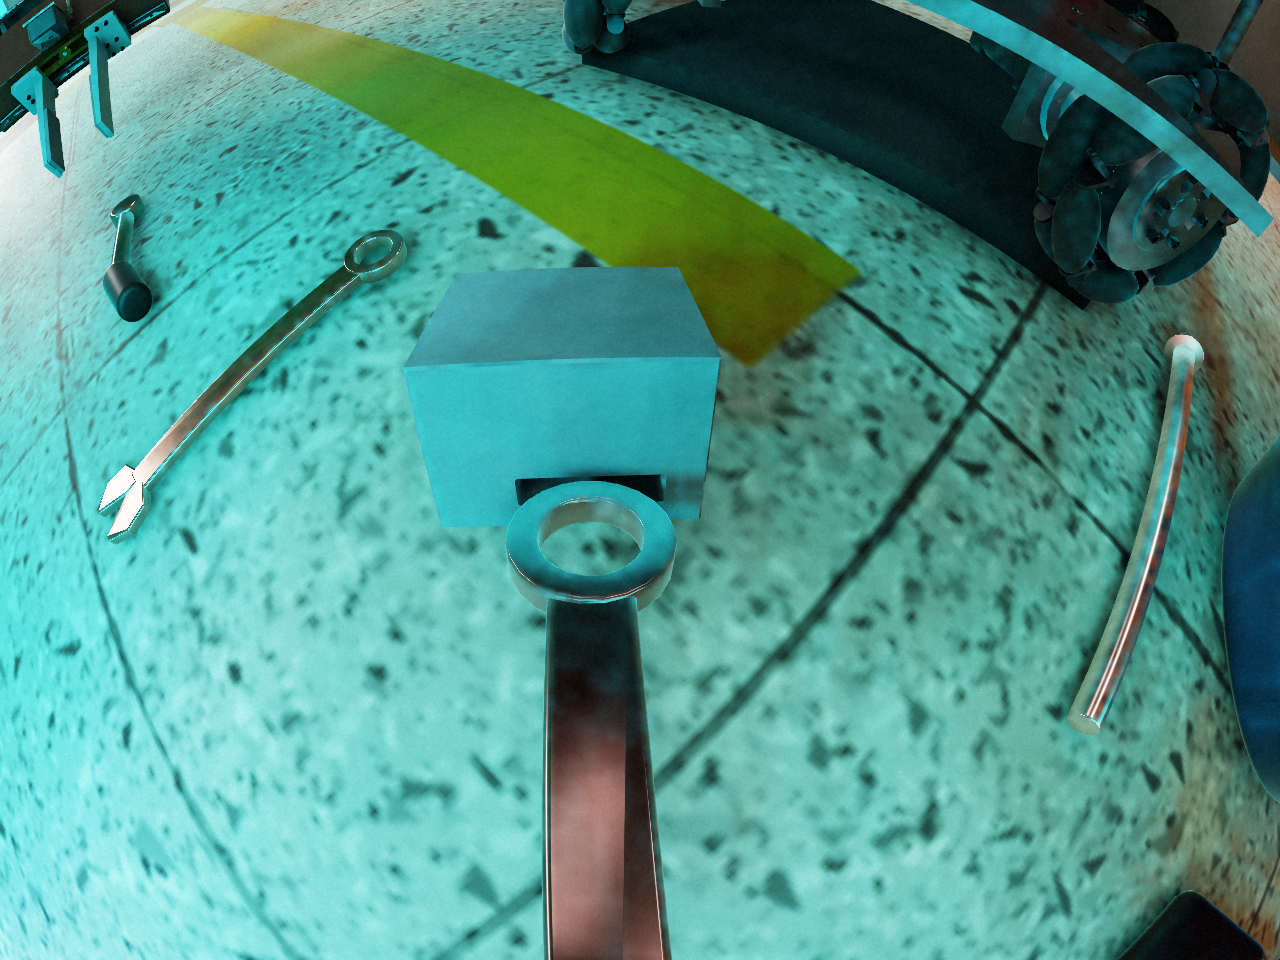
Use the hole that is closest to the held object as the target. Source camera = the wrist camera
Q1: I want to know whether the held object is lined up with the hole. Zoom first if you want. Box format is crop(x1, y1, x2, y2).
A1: crop(350, 260, 980, 890)
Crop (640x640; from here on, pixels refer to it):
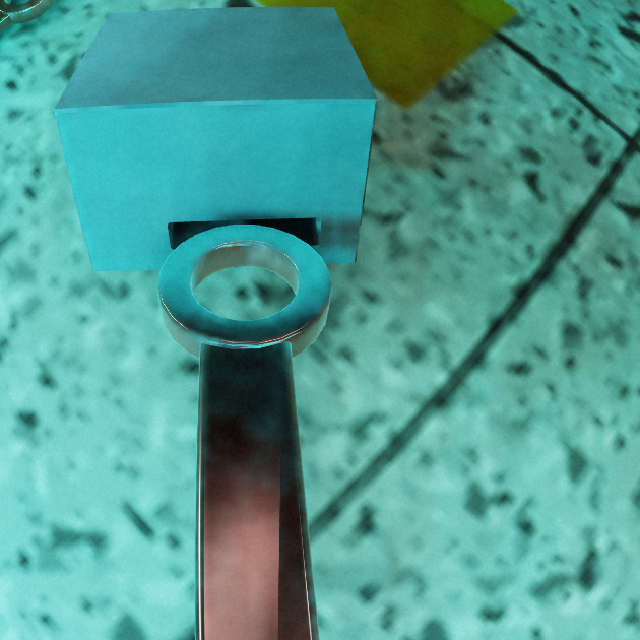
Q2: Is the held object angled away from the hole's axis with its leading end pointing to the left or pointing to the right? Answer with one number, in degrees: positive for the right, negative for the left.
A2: 1
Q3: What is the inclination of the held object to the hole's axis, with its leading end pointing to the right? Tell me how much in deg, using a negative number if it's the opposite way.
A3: 1
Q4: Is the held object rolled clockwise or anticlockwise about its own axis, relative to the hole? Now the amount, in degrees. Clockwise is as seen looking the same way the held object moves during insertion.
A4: clockwise, 2°
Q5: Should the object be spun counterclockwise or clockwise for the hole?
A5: Counterclockwise
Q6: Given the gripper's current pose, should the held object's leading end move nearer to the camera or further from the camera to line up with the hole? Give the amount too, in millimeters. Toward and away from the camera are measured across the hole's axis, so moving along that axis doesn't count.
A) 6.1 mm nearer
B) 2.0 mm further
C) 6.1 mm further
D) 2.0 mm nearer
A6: B
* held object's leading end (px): [243, 235]
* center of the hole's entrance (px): [244, 234]
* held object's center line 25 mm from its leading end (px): [245, 328]
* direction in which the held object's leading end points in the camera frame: [-0.08, -0.63, 0.77]
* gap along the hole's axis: 2.9 mm
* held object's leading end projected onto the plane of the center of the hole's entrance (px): [243, 226]
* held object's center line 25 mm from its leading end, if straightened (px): [247, 328]
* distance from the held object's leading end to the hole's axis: 2.0 mm
